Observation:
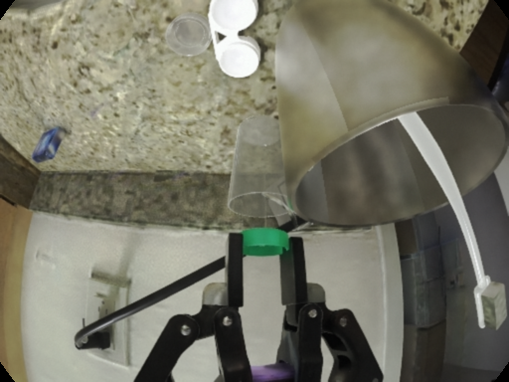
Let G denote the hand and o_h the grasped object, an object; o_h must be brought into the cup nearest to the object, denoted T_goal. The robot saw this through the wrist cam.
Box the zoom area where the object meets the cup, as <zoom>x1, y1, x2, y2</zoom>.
<zoom>180, 50, 390, 260</zoom>
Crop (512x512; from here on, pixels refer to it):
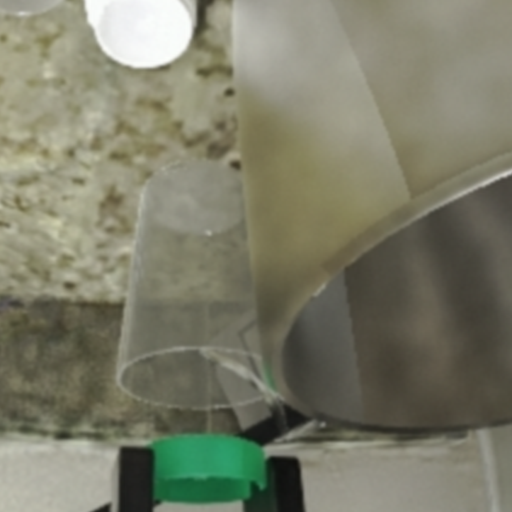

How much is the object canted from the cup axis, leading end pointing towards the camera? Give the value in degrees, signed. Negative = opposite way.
-4

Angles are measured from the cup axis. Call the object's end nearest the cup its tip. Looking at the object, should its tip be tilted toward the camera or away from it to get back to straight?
toward

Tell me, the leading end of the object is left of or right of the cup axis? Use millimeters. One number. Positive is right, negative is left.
0.2

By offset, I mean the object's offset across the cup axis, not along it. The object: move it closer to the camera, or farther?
Farther

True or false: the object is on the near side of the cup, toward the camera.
True

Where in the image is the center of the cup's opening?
(200, 382)

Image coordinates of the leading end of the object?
(201, 453)

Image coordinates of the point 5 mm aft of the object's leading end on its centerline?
(201, 473)

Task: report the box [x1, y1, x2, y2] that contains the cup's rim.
[120, 349, 280, 407]

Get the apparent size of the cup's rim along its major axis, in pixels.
160

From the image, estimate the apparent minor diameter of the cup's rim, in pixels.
58

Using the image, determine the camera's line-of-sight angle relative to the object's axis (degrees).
73

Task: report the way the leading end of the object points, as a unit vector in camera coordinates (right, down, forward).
[0.01, -0.87, 0.48]

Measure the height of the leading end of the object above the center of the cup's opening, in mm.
30.0

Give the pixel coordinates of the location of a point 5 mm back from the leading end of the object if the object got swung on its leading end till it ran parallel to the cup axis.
(201, 474)

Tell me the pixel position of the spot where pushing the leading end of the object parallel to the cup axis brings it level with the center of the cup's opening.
(200, 339)
